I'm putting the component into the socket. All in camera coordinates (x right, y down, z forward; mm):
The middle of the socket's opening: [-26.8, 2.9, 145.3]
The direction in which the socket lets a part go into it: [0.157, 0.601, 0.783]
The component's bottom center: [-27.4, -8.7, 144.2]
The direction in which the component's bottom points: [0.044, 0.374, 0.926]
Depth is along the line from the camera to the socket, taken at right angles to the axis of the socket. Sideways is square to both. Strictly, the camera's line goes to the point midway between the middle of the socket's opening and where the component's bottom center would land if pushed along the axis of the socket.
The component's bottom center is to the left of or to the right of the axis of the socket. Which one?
Right
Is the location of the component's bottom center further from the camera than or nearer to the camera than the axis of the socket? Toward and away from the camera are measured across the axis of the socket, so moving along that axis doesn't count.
Further
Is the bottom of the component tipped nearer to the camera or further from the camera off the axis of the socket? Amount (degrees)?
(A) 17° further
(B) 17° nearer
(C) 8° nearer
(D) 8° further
A
